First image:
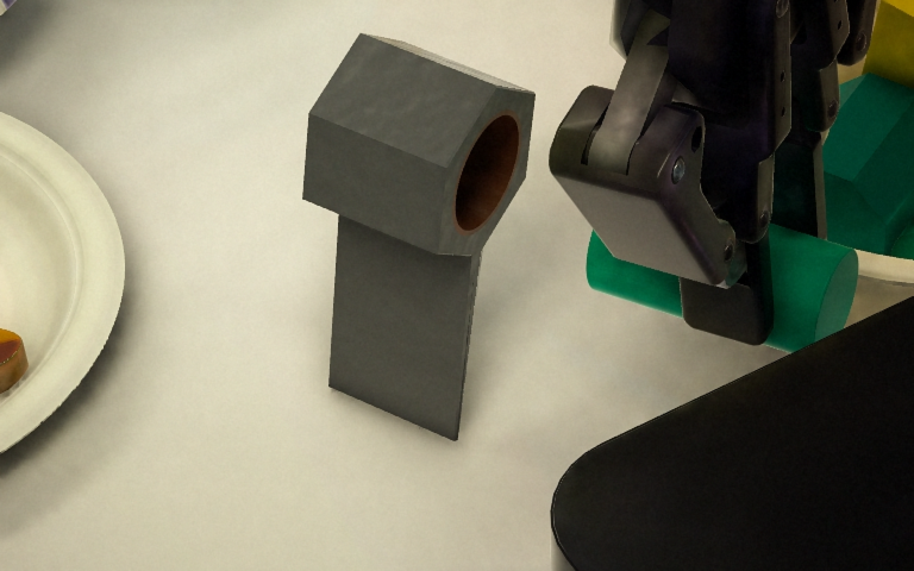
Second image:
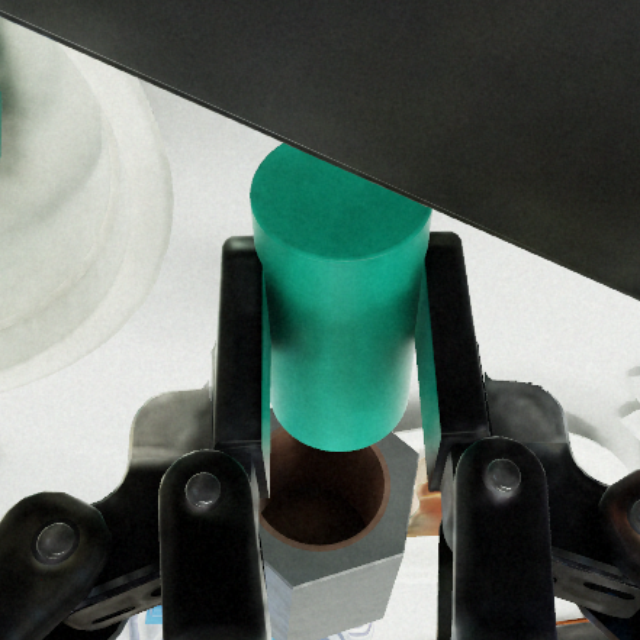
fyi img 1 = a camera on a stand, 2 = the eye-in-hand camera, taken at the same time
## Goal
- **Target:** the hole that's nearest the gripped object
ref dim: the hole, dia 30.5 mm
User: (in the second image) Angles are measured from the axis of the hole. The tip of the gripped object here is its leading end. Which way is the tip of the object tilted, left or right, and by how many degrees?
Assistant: Right, 4 degrees
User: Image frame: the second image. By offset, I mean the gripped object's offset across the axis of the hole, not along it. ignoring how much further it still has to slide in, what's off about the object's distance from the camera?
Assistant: it's too far
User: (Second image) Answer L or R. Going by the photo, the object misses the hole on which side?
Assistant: R
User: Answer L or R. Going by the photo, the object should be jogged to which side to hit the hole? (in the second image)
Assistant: L
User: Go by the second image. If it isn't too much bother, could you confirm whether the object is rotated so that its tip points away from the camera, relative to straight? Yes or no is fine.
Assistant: Yes
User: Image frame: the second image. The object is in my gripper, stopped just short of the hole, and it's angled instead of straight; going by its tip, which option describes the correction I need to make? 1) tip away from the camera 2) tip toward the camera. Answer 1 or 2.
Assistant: 2
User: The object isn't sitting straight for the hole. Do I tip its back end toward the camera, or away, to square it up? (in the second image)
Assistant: Away
